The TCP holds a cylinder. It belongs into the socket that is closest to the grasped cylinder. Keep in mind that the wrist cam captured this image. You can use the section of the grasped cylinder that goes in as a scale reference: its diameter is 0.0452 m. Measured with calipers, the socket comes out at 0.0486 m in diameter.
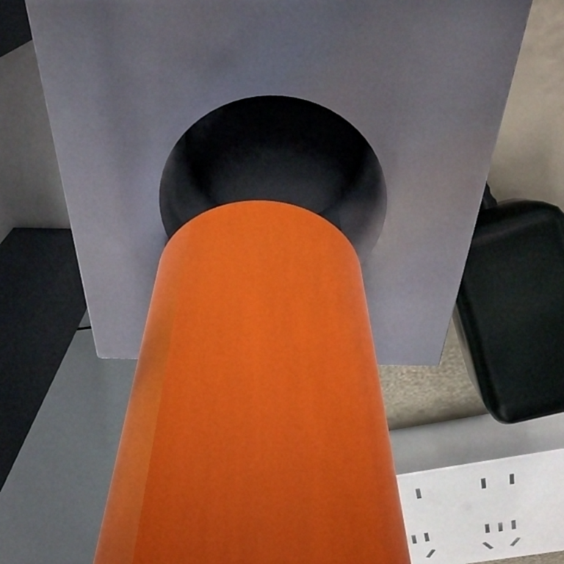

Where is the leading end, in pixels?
(260, 281)

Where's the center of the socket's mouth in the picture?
(273, 209)

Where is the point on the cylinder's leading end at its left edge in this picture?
(159, 279)

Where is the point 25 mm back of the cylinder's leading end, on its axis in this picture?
(258, 370)

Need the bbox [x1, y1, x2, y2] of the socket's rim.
[161, 94, 387, 301]

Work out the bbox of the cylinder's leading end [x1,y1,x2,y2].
[158, 199, 360, 346]

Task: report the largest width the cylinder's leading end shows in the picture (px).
202 px

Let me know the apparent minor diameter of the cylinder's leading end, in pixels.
147 px

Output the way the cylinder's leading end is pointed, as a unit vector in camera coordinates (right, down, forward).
[-0.01, -0.69, 0.73]

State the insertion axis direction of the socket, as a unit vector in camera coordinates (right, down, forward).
[-0.01, -0.56, 0.83]

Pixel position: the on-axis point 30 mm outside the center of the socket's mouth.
(271, 287)

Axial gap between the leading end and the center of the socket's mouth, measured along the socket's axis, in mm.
5 mm

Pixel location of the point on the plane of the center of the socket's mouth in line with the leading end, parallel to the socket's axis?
(260, 269)

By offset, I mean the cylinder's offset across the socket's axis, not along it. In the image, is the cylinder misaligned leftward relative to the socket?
Yes

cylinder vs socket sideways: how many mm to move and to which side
2 mm, right

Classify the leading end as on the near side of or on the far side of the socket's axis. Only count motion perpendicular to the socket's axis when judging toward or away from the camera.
far side

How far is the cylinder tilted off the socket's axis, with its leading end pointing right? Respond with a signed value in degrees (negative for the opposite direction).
-1

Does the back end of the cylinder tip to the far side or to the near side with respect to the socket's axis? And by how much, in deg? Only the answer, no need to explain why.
far side, 9°

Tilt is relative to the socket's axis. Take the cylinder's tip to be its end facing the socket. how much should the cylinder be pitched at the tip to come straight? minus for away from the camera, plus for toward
-9°
